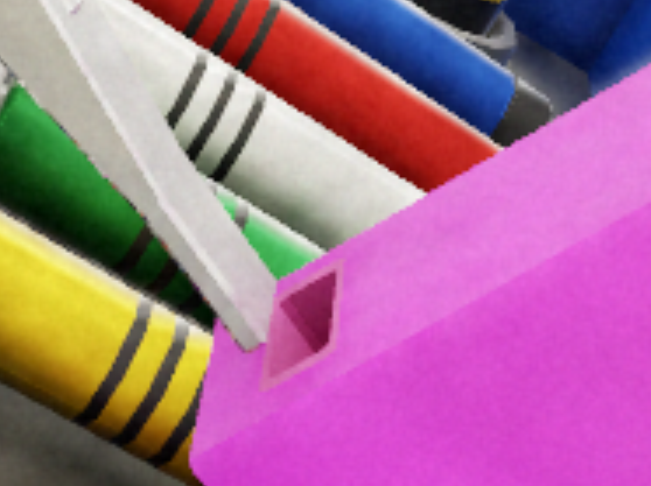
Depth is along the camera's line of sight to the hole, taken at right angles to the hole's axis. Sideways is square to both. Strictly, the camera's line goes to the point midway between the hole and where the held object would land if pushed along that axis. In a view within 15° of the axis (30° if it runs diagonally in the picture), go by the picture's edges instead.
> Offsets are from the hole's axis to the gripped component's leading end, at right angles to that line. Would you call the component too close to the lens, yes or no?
Yes
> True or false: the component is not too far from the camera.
True
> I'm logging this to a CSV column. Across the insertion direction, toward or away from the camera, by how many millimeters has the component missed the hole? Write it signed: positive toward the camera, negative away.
2
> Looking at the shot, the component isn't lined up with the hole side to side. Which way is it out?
Left
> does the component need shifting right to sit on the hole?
yes
